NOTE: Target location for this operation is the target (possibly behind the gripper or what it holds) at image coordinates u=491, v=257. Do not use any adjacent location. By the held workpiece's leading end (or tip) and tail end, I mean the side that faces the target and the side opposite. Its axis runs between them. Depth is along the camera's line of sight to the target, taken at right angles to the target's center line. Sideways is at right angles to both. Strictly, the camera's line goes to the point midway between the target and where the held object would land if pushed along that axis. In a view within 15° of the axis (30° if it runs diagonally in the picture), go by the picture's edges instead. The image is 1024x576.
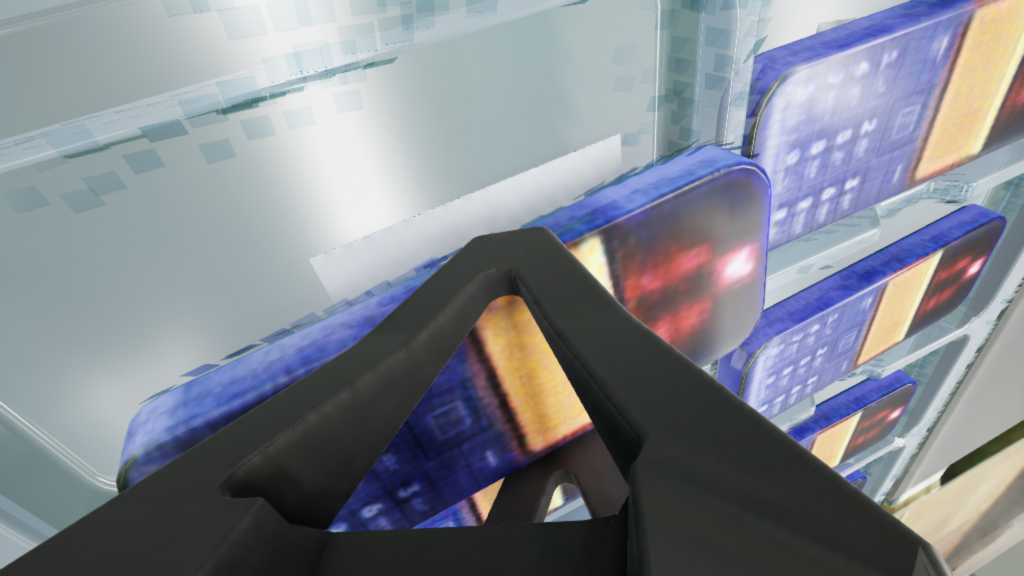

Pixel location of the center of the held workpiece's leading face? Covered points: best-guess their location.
[514, 325]

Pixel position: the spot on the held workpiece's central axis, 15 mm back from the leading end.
[544, 367]

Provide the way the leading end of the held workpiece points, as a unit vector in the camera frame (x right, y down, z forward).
[-0.40, -0.50, 0.77]

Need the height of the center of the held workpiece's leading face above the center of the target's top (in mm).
17.1 mm

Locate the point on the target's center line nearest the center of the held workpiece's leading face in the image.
[521, 299]

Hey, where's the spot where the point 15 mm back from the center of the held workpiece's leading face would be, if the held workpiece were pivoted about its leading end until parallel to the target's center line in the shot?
[544, 371]

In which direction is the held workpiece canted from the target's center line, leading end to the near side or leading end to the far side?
Far side

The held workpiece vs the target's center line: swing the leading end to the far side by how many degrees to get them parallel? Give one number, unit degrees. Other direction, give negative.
-4

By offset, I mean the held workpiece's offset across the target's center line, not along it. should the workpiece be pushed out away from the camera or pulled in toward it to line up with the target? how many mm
pulled in toward the camera, 5.6 mm

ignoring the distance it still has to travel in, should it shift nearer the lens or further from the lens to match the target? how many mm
nearer the lens, 5.6 mm

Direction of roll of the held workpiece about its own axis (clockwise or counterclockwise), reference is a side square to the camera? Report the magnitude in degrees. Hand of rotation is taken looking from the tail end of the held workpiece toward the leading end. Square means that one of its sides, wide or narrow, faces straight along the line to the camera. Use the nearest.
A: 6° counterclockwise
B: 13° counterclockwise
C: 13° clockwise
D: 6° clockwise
C

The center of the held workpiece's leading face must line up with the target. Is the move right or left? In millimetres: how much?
Right, 4.5 mm

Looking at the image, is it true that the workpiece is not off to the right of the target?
Yes

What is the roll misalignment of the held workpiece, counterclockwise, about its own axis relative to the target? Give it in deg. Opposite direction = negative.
2

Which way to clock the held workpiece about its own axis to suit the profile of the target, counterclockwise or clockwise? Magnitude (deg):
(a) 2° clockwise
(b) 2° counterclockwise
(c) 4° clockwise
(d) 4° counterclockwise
a
